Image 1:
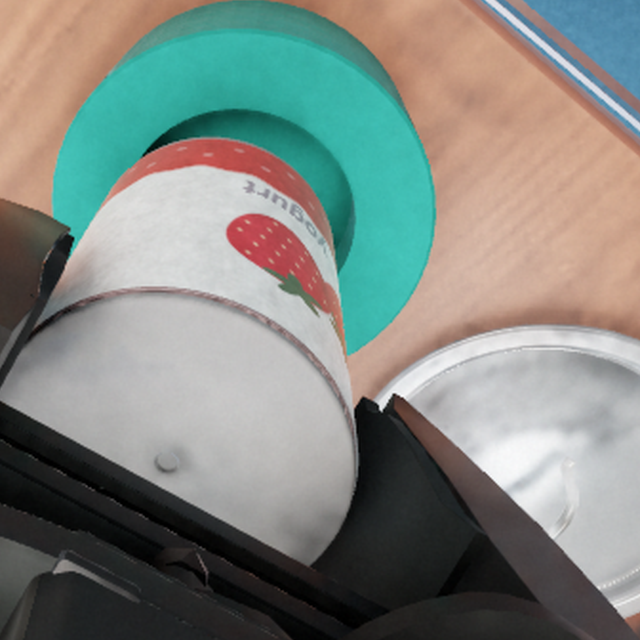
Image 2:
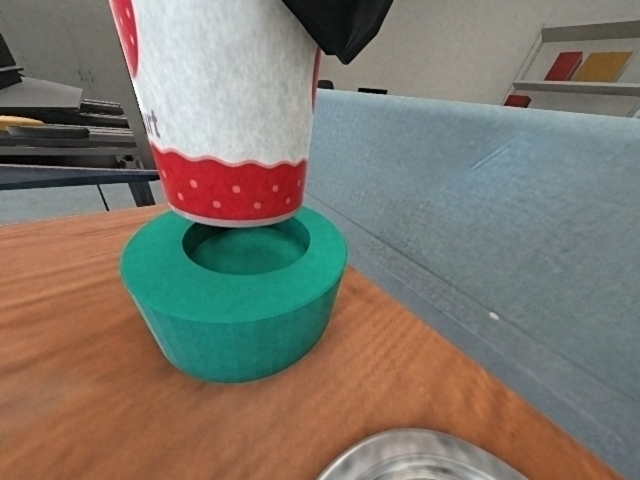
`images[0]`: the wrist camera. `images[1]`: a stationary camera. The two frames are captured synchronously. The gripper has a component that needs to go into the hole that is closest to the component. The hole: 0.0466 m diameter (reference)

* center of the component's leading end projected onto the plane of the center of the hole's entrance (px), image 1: [219, 216]
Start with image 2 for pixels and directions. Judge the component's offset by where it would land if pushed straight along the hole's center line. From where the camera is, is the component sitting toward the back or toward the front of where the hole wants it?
back
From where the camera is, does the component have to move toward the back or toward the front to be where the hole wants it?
front
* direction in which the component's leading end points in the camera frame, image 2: [-0.15, 0.83, 0.53]
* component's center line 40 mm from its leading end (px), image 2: [233, 49]
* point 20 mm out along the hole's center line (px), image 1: [230, 265]
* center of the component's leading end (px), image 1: [213, 247]
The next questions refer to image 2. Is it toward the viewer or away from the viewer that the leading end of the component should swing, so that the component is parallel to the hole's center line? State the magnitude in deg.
away, 0.9°
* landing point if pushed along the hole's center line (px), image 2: [244, 230]
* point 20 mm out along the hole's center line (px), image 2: [250, 184]
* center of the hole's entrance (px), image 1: [237, 220]
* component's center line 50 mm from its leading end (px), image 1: [178, 410]
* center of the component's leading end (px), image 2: [242, 198]
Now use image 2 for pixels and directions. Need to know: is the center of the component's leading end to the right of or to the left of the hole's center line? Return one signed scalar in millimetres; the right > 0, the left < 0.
-2.9
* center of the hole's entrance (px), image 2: [252, 233]
